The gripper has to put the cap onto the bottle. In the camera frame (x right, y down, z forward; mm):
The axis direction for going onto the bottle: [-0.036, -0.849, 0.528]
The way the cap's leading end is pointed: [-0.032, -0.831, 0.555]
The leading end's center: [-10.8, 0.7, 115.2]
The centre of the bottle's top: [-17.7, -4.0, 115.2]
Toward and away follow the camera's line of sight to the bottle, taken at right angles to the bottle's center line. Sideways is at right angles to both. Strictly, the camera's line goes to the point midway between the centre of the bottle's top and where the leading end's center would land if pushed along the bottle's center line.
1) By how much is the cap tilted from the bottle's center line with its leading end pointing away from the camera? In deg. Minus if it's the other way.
2
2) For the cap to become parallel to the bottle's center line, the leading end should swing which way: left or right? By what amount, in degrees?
0°
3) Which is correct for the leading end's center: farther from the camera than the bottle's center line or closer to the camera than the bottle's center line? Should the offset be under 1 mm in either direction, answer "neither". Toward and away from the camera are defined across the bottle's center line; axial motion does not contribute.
farther
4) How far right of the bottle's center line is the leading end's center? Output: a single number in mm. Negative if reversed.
6.9
